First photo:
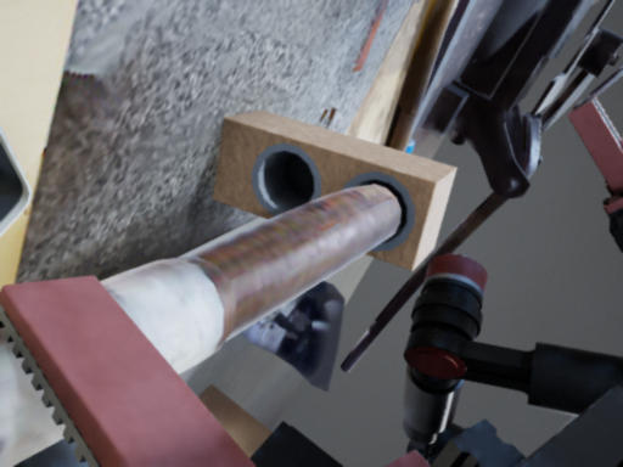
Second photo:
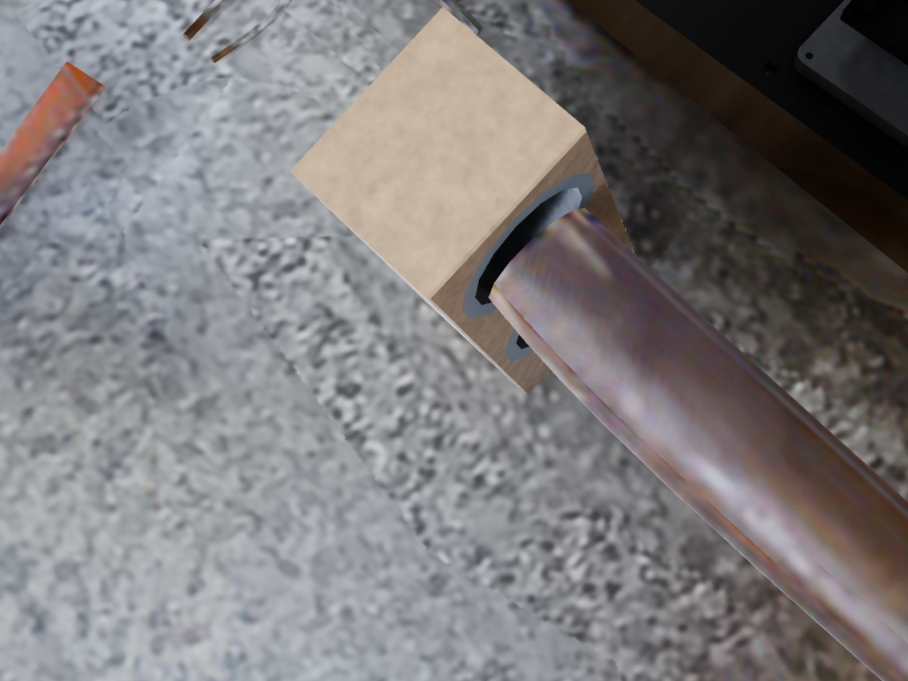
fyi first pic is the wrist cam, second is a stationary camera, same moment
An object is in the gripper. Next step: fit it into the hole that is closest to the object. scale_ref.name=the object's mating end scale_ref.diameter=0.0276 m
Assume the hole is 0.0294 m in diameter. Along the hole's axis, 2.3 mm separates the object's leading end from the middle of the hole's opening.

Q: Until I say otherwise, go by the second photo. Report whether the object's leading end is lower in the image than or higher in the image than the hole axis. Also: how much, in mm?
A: Lower, 0.2 mm
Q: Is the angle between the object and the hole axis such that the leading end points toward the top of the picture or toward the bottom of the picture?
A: Up
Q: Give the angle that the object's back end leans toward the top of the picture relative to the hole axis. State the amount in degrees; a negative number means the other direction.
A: -2.6
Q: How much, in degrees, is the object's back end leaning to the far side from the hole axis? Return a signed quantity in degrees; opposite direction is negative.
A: 2.5
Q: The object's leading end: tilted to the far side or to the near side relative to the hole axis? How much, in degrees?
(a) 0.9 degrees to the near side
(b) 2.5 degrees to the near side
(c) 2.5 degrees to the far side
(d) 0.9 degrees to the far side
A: b
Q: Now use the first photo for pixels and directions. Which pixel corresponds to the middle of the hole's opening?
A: (375, 212)
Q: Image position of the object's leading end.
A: (373, 213)
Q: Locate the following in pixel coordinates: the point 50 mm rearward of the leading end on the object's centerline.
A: (323, 236)
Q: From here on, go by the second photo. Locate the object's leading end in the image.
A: (536, 254)
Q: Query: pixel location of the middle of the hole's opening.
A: (529, 246)
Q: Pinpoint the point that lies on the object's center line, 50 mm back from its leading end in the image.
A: (725, 438)
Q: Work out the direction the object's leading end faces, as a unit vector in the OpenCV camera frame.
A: [-0.68, -0.69, 0.24]
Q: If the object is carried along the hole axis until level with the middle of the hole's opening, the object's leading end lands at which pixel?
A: (528, 247)
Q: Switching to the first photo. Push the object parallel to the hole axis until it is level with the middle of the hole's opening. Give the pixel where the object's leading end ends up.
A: (375, 211)
